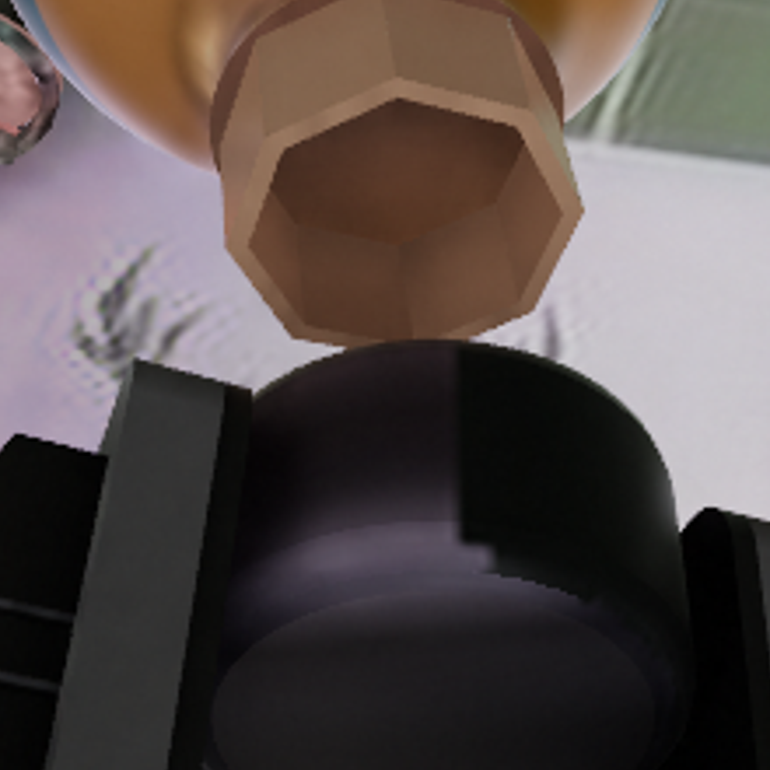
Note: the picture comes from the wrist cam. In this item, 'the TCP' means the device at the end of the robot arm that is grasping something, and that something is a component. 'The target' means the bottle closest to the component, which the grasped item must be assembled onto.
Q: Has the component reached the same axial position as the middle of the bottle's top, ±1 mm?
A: no

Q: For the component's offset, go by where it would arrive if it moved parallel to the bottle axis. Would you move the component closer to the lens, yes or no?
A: Yes

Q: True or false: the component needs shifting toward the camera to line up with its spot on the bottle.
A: True
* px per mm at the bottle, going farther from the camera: 11.4

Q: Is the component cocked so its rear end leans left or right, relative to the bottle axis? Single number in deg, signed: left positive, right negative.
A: 6

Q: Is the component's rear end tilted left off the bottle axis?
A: yes
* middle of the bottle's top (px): (405, 230)

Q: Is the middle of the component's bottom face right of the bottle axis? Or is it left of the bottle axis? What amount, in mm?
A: 0.8 mm left

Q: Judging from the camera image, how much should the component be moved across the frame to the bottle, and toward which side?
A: 0.8 mm toward the right
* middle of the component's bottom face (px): (433, 494)

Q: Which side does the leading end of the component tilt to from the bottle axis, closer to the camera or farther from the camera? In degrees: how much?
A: 0°
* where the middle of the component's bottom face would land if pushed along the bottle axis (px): (401, 287)
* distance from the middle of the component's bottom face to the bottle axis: 5.1 mm
